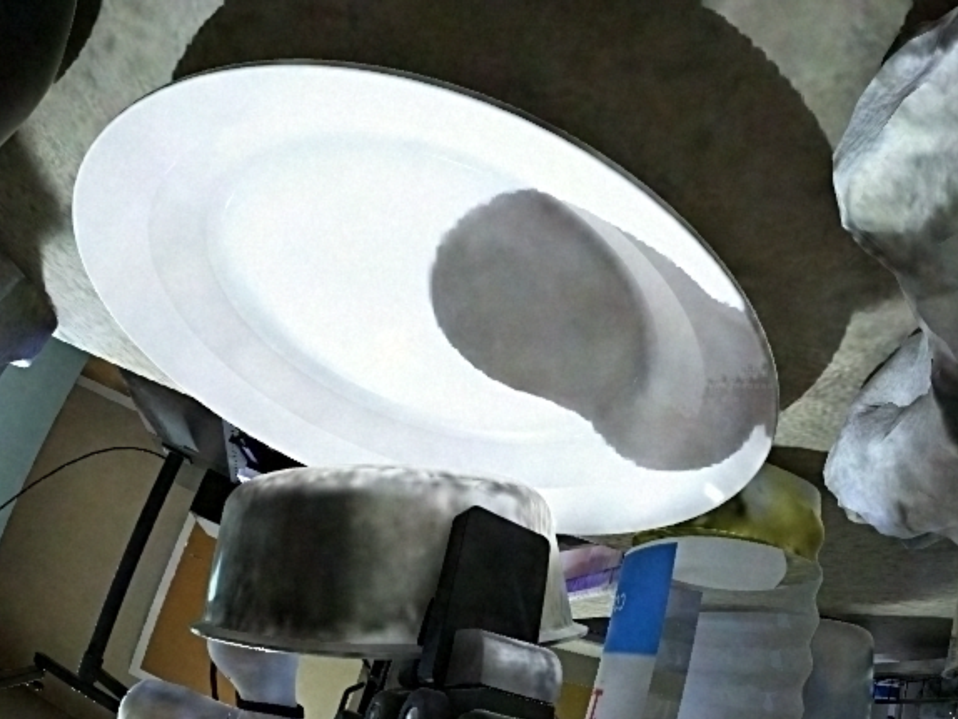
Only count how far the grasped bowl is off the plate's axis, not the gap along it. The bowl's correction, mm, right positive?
-10.7 mm
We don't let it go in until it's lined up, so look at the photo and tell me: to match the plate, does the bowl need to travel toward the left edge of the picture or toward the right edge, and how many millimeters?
Toward the left edge, 10.7 mm
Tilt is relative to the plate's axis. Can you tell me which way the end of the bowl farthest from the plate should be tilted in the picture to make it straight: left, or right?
Left
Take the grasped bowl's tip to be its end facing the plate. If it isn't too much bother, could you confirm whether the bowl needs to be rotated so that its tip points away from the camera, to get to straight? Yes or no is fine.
Yes
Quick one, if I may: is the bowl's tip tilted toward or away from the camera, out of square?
Toward
